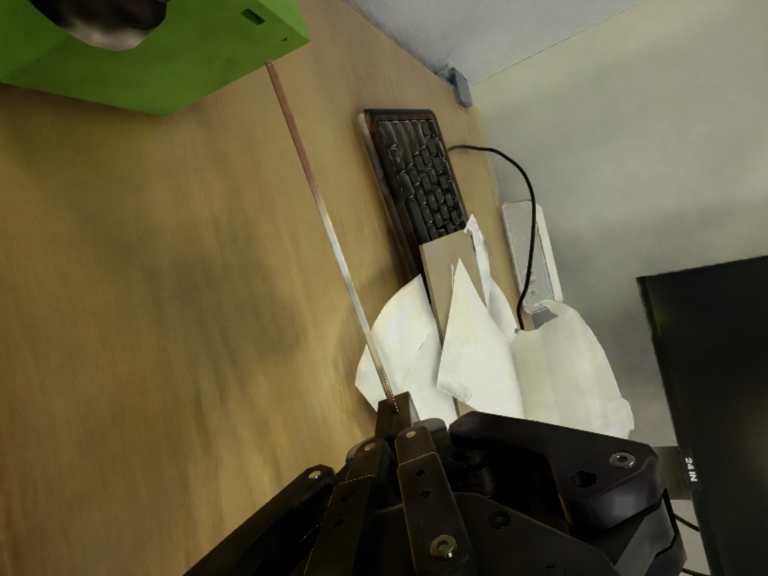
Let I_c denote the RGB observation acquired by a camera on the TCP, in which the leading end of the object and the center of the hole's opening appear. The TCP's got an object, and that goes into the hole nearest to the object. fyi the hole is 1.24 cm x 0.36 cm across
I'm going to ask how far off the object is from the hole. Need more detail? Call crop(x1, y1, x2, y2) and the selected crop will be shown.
crop(150, 0, 350, 200)
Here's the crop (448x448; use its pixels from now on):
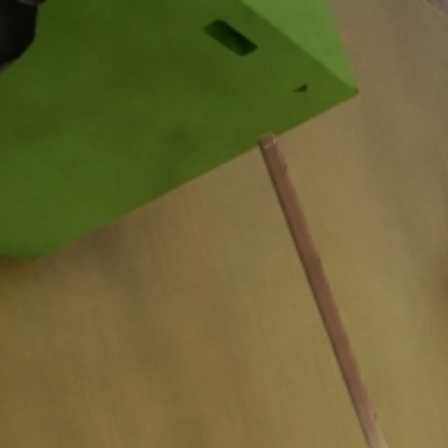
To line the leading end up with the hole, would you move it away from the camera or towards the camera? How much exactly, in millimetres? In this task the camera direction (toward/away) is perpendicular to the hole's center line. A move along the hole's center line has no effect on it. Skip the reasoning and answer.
Towards, 3.3 mm
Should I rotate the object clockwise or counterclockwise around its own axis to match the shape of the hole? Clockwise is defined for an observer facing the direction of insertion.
Counterclockwise
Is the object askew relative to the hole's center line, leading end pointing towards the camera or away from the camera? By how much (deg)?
Towards, 1 deg
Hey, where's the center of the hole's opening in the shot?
(230, 38)
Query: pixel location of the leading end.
(267, 143)
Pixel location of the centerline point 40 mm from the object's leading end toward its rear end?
(354, 383)
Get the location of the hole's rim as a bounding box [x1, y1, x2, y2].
[202, 19, 257, 56]
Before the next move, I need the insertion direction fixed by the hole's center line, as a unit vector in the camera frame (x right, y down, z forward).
[-0.33, -0.93, -0.14]
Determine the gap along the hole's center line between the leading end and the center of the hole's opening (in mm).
14.9 mm
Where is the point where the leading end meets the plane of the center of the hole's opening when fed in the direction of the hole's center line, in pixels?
(233, 49)
